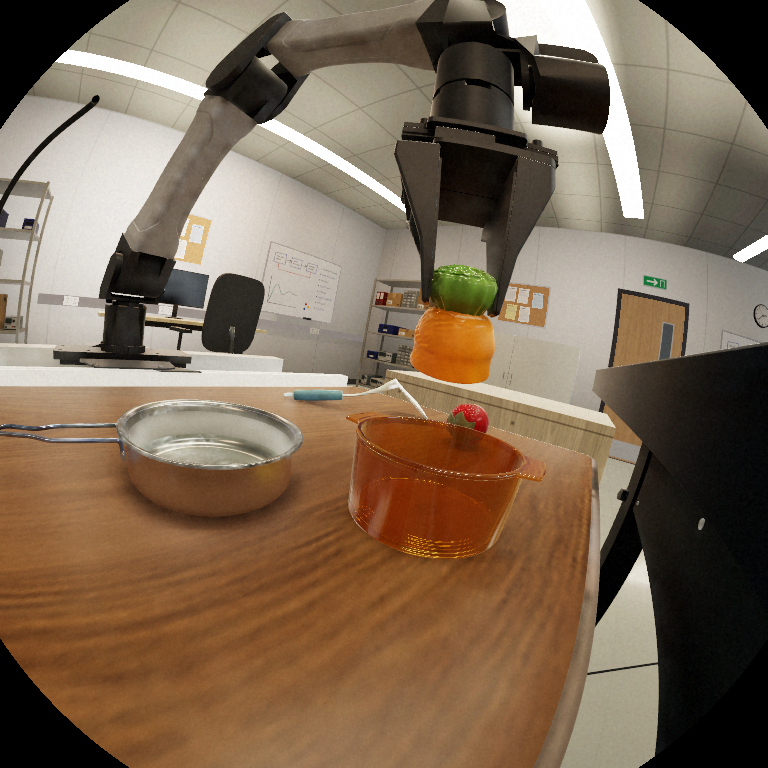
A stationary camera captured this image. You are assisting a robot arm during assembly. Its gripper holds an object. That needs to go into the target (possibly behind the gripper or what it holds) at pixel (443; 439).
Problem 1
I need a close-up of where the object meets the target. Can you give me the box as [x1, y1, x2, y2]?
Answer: [320, 260, 700, 640]
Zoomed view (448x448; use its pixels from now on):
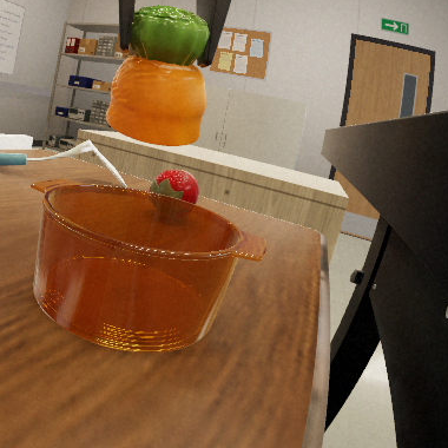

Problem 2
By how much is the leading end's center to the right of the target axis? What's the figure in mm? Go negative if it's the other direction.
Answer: -4.4

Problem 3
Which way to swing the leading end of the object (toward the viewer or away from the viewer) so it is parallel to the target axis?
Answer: Toward

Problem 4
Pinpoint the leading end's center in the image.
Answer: [152, 126]

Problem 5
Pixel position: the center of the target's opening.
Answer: [145, 212]

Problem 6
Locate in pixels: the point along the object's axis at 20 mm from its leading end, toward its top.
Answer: [162, 77]

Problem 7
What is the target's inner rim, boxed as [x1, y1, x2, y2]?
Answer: [49, 184, 239, 251]

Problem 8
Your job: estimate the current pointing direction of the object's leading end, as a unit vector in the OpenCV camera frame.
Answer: [-0.11, 0.89, 0.44]

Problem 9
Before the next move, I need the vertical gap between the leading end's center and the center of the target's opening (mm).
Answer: 34.5 mm

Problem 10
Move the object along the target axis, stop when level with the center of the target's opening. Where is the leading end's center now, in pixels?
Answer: [135, 209]
